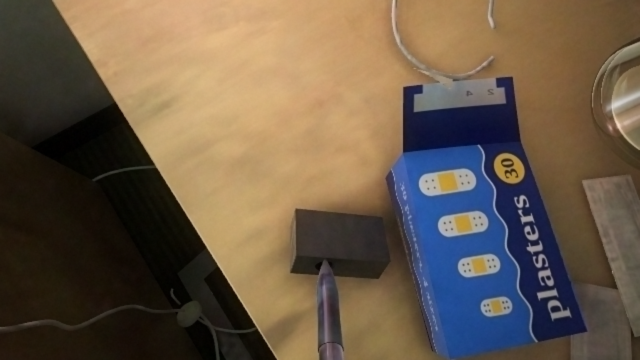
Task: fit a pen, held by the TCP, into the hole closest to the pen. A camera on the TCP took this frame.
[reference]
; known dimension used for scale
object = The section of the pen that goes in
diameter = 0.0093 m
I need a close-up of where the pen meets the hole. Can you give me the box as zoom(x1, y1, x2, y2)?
zoom(280, 240, 380, 340)
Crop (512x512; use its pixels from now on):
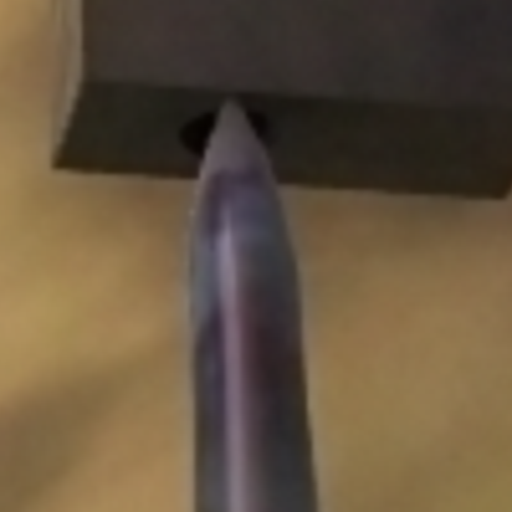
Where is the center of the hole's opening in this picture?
[229, 135]
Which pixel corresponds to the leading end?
[231, 104]
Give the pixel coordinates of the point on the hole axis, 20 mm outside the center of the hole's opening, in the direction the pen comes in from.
[243, 326]
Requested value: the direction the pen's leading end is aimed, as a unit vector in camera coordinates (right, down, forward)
[-0.03, -0.52, 0.85]
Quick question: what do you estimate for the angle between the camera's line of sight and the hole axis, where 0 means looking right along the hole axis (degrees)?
60
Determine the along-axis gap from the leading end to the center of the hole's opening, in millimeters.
1
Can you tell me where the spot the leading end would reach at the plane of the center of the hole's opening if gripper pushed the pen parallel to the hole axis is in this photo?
[231, 98]
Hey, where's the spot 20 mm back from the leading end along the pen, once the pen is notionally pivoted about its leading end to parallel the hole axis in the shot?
[245, 300]
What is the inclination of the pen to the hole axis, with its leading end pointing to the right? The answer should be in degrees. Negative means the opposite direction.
0
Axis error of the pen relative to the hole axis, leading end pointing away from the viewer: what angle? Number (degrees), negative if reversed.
17
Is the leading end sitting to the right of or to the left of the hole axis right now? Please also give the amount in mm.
0 mm
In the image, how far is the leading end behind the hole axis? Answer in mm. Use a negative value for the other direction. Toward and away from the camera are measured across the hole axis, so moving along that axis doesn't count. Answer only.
-7
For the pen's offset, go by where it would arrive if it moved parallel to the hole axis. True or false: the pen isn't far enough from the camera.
True
